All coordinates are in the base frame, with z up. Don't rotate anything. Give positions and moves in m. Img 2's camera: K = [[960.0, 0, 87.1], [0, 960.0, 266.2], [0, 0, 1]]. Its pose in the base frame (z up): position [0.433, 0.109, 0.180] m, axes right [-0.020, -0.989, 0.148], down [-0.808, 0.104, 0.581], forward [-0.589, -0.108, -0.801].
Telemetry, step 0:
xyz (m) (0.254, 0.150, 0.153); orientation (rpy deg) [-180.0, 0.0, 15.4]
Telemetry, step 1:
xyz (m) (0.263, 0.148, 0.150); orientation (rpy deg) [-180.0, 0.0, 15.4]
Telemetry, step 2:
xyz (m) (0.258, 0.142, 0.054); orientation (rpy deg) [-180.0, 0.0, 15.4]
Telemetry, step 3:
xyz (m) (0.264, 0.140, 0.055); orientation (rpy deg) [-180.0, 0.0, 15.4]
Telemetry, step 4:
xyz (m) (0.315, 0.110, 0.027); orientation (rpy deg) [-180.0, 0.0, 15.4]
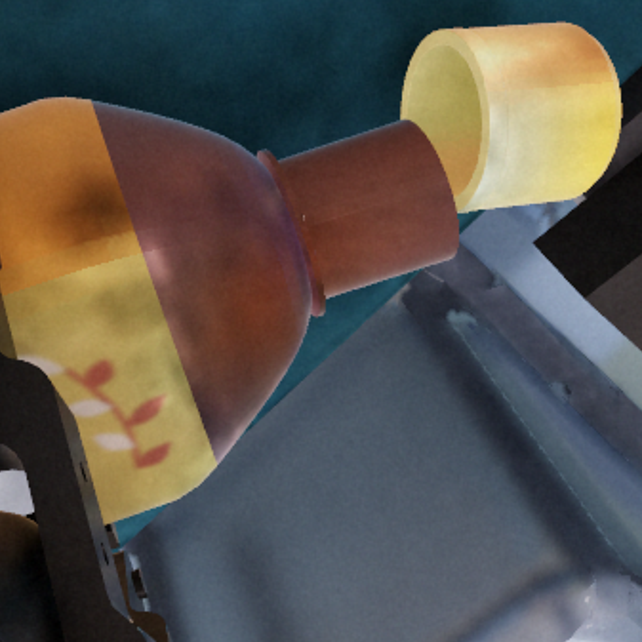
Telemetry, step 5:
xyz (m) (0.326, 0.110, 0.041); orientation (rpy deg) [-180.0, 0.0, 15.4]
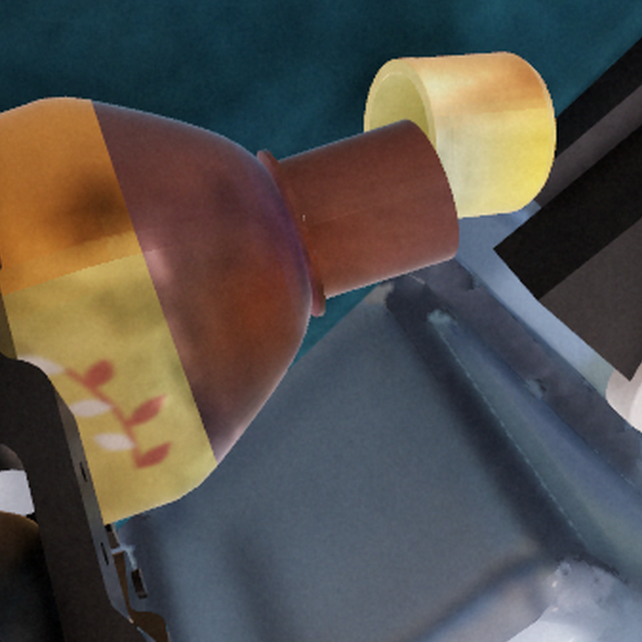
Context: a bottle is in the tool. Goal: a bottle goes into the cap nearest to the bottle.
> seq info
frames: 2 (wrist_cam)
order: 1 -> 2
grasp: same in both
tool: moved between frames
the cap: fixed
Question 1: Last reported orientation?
[-180.0, 0.0, 15.4]
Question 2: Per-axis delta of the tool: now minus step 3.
(0.062, -0.030, -0.014)
